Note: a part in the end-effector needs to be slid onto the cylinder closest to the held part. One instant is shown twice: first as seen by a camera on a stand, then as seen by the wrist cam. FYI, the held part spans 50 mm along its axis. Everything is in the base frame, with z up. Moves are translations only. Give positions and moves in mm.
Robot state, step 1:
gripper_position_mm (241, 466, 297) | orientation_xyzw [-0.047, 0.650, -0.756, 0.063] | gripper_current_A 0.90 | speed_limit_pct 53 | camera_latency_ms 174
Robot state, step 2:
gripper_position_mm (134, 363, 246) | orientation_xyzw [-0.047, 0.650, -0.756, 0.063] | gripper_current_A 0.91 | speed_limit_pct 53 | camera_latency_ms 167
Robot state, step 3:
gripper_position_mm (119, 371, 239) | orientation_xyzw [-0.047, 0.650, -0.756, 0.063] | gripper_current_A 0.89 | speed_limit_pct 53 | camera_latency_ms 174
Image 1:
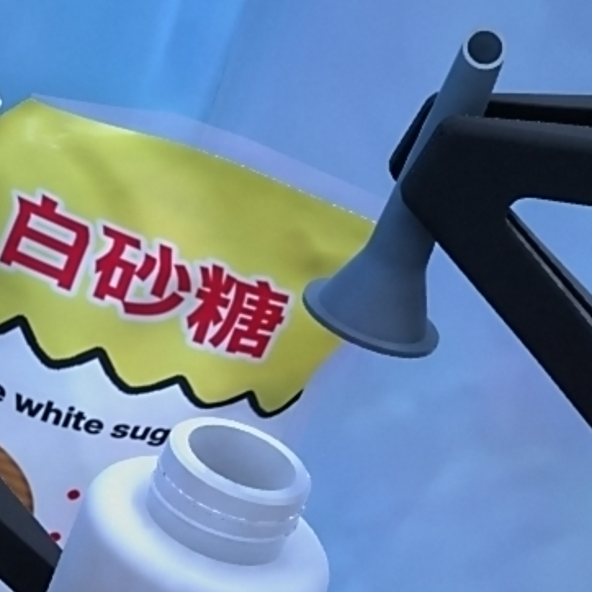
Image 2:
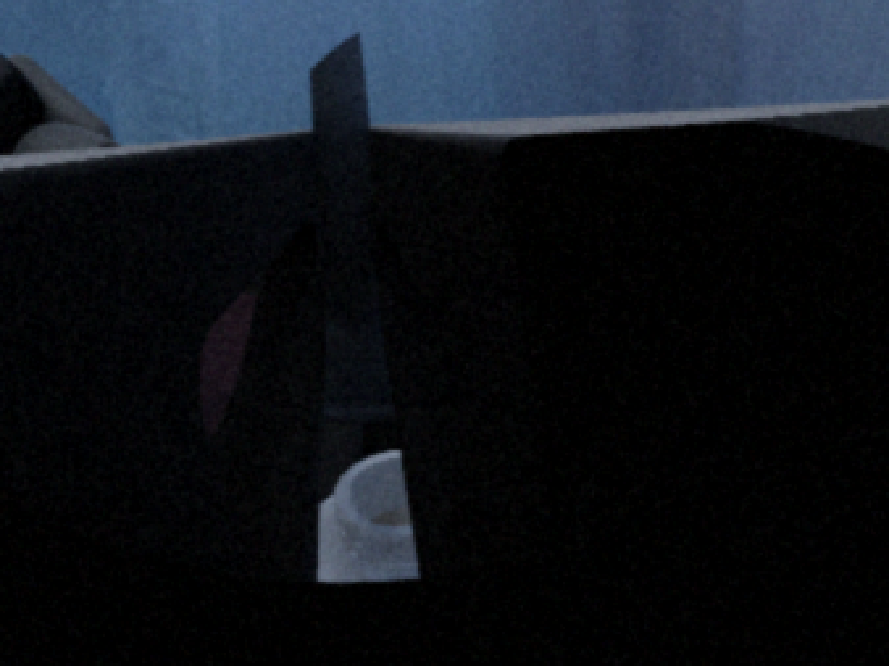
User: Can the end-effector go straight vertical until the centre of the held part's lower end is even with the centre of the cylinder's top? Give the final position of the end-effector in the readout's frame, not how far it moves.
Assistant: (119, 371, 207)
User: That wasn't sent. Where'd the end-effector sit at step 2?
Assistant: (134, 363, 246)
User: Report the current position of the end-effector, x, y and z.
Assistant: (119, 371, 239)
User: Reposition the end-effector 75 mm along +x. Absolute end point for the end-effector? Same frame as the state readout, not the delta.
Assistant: (194, 371, 239)
